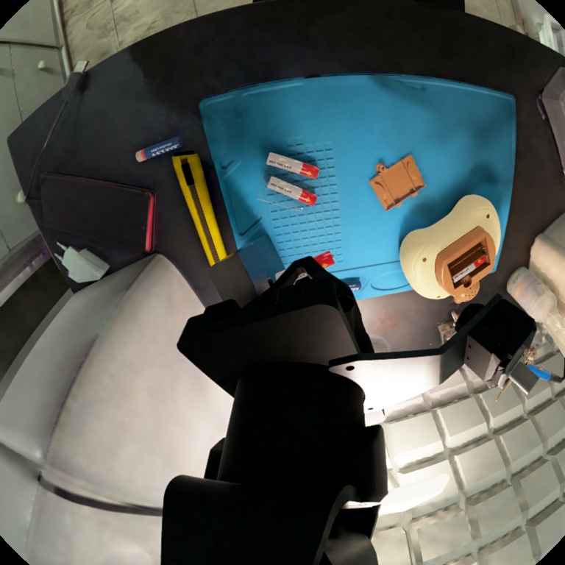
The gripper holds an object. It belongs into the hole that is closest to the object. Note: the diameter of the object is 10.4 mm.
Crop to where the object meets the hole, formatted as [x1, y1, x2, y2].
[210, 210, 310, 310]
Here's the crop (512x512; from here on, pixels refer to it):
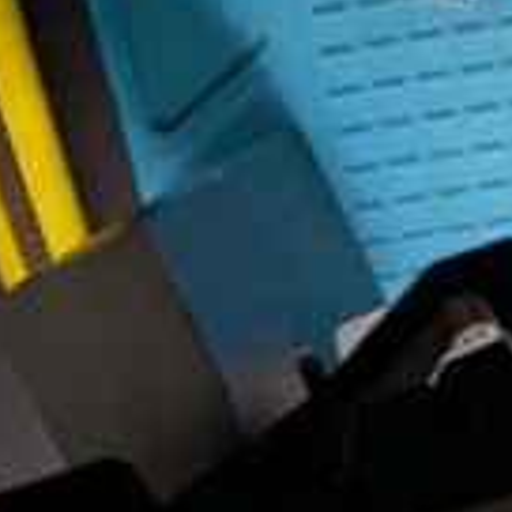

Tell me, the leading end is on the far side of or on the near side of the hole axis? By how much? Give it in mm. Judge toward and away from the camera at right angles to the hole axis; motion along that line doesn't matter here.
Far side, 10.1 mm

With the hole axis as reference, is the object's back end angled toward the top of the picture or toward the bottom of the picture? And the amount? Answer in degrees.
0 degrees

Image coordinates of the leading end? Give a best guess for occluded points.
x=350, y=362

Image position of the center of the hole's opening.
x=314, y=378

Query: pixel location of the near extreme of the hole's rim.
x=304, y=383

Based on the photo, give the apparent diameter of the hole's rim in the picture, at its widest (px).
85 px

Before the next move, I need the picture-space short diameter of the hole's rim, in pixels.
23 px

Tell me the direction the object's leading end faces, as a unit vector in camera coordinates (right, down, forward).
[-0.90, 0.39, 0.22]

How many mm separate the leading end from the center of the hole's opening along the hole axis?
3.1 mm

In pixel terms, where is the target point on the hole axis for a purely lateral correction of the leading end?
x=334, y=369

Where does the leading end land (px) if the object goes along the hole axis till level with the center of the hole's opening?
x=332, y=370
